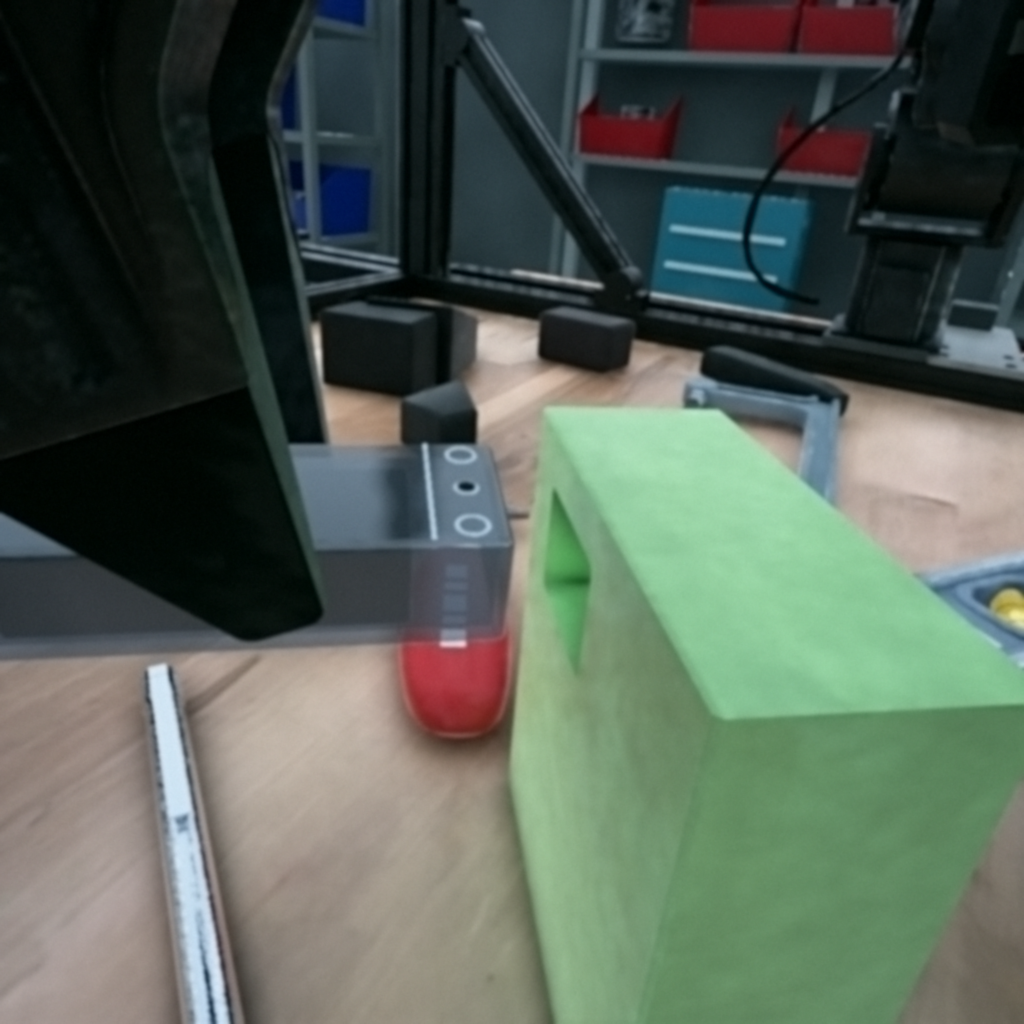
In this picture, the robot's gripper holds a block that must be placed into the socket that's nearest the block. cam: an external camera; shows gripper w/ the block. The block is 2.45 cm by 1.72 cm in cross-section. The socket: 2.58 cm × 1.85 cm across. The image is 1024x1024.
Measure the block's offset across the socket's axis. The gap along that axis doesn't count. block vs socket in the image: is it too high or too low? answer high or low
high

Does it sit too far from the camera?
No.

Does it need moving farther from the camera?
Yes.

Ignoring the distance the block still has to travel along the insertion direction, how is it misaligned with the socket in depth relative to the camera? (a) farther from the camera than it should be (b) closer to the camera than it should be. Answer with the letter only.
b
